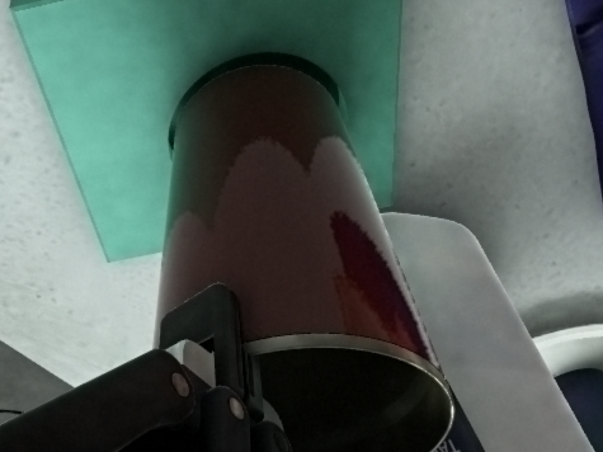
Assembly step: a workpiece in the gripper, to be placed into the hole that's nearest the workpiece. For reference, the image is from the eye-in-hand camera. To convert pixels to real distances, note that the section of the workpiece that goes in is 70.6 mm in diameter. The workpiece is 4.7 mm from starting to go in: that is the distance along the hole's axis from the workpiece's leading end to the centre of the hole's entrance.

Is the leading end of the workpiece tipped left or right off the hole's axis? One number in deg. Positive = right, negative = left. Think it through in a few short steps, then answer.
Leading end at (257, 138)
50 mm back along its center line: (268, 220)
If it were straight, that would be at (278, 215)
The difference has a component of 11.5 px left
At about 2.75 px/mm, that's 11.5 / 2.75 = 4.2 mm
Its tail end leans asin(4.2 / 50) = 5° that way, so its leading end points right
Answer: 5
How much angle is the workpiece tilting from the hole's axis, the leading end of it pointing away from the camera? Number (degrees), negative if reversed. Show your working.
If it were straight, the workpiece would be seen about 35° from end-on
It's seen about 37° from end-on
Its tail end leans 37 - 35 = 2° farther from the camera, so its leading end points closer to the camera
Answer: -2
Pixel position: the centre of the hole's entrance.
(257, 138)
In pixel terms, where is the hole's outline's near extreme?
(235, 57)
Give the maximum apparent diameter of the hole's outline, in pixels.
183 px
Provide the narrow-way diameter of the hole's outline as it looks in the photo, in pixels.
151 px
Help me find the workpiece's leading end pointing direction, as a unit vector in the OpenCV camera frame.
[-0.02, -0.77, 0.63]
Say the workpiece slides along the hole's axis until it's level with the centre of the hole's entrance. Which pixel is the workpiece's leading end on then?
(255, 131)
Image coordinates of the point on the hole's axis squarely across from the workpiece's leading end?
(259, 144)
